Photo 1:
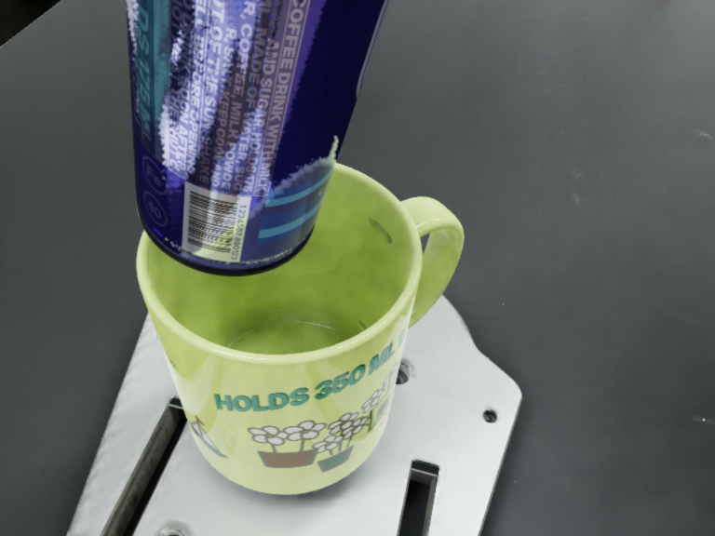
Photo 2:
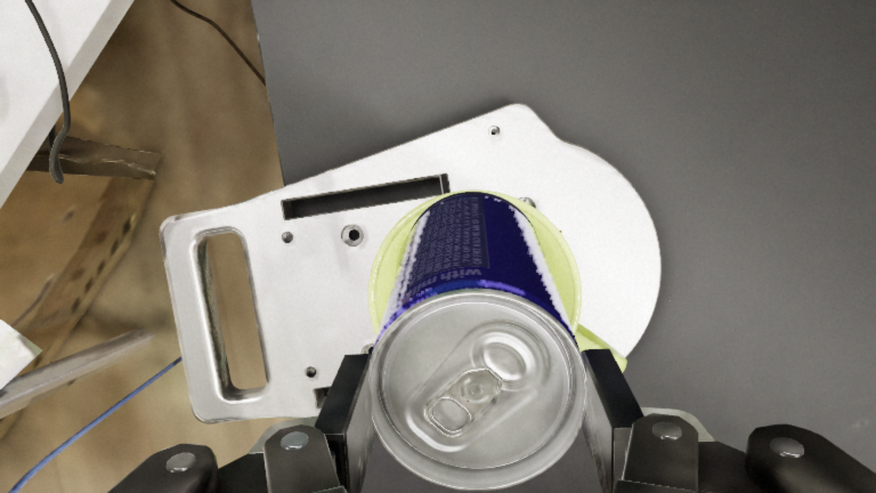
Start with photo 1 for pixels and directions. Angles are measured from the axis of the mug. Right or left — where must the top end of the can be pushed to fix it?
It must be pushed to the left.

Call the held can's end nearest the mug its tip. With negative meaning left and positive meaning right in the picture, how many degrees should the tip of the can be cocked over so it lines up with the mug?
10°

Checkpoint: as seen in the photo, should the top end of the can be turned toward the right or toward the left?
left

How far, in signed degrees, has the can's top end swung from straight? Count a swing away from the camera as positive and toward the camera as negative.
-8°

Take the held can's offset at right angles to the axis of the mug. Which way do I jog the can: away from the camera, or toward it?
toward

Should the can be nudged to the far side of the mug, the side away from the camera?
No

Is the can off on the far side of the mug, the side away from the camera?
Yes

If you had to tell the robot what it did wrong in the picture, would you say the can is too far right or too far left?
I'd say it's too far left.

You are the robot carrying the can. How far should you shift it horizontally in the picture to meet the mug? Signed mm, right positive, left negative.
+14.7 mm
